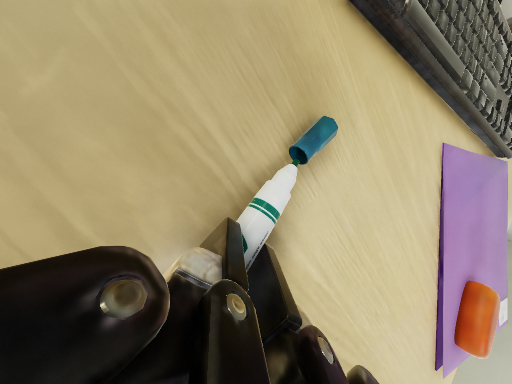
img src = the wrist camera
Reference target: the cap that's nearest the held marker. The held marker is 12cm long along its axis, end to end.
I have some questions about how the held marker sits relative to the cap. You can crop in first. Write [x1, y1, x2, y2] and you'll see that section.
[250, 100, 350, 200]
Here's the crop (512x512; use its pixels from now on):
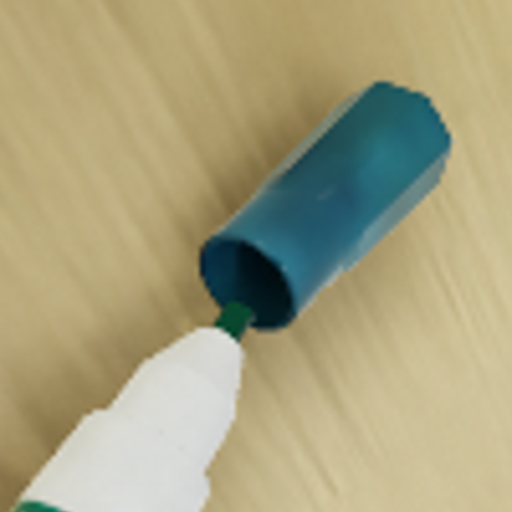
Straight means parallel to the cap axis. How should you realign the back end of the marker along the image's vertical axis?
Tilt it up
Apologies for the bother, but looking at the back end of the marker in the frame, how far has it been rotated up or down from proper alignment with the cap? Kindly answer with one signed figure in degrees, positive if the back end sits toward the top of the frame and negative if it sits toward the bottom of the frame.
-10°
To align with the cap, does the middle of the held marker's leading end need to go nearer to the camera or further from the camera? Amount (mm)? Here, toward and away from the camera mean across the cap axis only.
2.2 mm further
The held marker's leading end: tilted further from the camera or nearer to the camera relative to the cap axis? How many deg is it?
1 degree further
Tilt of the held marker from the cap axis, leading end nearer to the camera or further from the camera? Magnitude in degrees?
1 degree further
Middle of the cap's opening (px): (245, 285)
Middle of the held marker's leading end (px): (246, 305)
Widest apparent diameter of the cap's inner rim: 105 px
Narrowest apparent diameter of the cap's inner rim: 66 px
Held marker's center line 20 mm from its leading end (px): (163, 431)
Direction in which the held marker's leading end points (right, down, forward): [0.55, -0.77, 0.33]
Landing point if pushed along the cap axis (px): (264, 287)
